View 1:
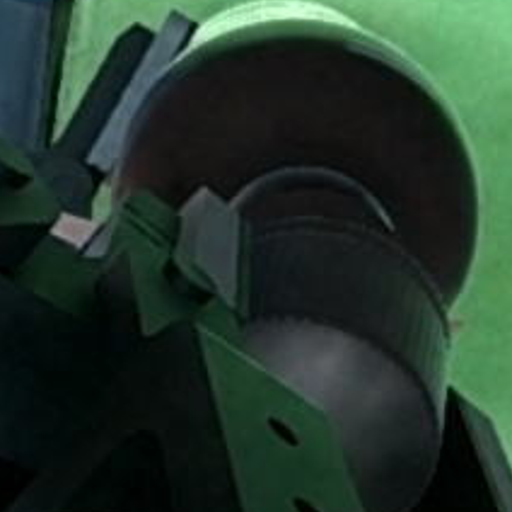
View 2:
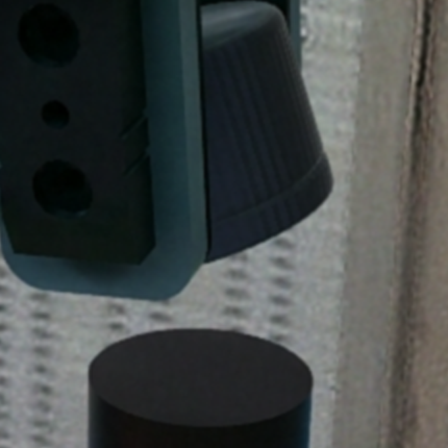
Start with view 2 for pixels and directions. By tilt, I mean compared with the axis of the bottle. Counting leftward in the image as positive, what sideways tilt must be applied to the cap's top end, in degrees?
-19°
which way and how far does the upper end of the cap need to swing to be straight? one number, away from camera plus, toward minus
-3°
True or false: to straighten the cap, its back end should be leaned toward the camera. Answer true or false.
true
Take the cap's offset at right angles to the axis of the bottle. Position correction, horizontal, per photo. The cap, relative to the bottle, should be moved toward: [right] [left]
Right
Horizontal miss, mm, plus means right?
-0.7 mm
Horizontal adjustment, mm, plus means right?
0.7 mm
